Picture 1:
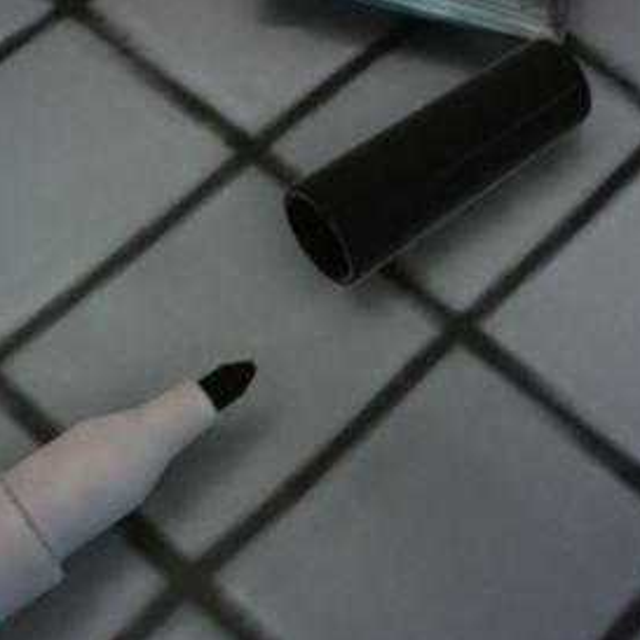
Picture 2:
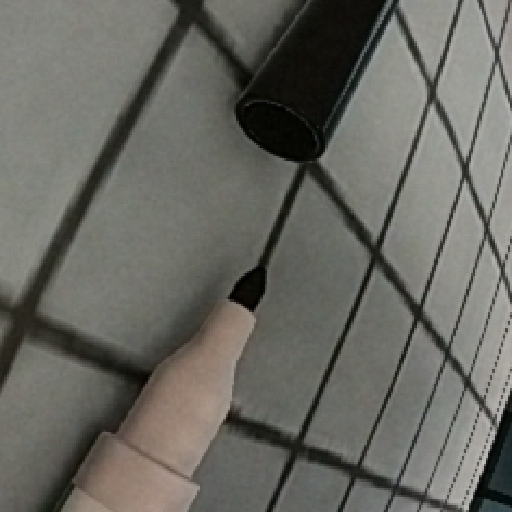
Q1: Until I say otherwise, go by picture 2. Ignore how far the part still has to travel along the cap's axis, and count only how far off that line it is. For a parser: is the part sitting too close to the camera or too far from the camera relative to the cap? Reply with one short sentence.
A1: It is too far from the camera.
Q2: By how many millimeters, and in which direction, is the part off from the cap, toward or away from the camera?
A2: 6.5 mm away from the camera
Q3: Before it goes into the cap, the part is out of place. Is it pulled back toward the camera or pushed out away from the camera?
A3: Pushed out
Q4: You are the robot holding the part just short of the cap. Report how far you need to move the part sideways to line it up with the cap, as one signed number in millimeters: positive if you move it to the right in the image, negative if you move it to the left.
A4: -7.8 mm
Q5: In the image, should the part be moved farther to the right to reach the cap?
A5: No
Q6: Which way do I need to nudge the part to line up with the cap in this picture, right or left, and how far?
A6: Left, 7.8 mm
